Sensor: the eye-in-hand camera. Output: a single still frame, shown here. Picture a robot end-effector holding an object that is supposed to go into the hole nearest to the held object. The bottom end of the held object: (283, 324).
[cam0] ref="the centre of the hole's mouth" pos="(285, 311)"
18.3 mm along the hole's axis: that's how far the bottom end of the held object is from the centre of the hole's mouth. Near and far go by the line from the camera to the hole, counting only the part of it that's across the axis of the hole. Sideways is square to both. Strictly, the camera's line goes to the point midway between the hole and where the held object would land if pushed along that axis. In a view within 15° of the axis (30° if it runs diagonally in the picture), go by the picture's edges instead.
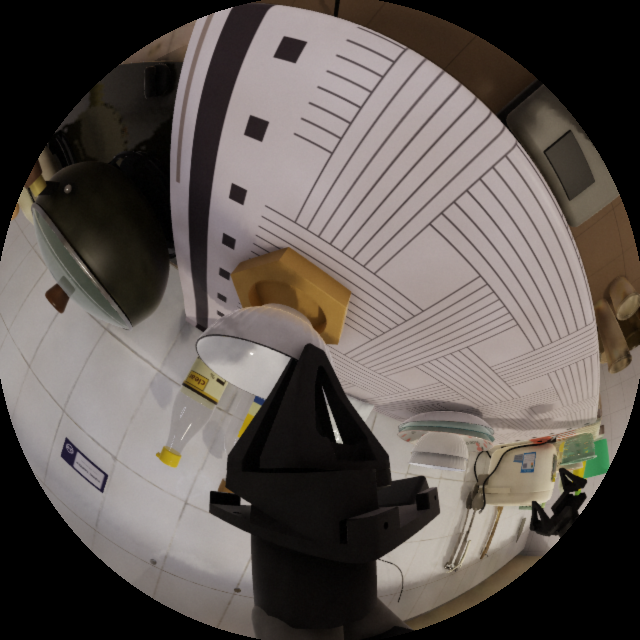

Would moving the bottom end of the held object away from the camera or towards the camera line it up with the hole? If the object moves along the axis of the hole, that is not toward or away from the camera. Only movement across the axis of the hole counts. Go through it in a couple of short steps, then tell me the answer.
Leading end at (283, 324), hole at (285, 311)
Gap along the axis ≈ 18.3 mm
Pushed straight in, it lands at (291, 309)
Its miss has a component of 5.3 px towards the camera
Scale that way ≈ 0.55 px/mm
Offset = 5.3 / 0.55 = 9.6 mm
Answer: away

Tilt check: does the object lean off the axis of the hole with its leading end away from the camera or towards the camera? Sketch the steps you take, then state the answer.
If it were straight, the object would be seen about 62° from end-on
It's seen about 57° from end-on
Its tail end leans 62 - 57 = 5° towards the camera, so its leading end points away from the camera
Answer: away

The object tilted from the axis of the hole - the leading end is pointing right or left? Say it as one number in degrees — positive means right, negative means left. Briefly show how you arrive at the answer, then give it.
Leading end at (283, 324)
50 mm back along its center line: (264, 373)
If it were straight, that would be at (259, 373)
The difference has a component of 4.7 px right
At about 1.26 px/mm, that's 4.7 / 1.26 = 3.7 mm
Its tail end leans asin(3.7 / 50) = 4° that way, so its leading end points left
Answer: -4

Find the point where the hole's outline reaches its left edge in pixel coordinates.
(248, 291)

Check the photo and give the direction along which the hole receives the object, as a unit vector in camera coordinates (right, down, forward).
[0.33, -0.78, 0.54]

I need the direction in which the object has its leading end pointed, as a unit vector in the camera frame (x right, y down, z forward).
[0.22, -0.76, 0.60]
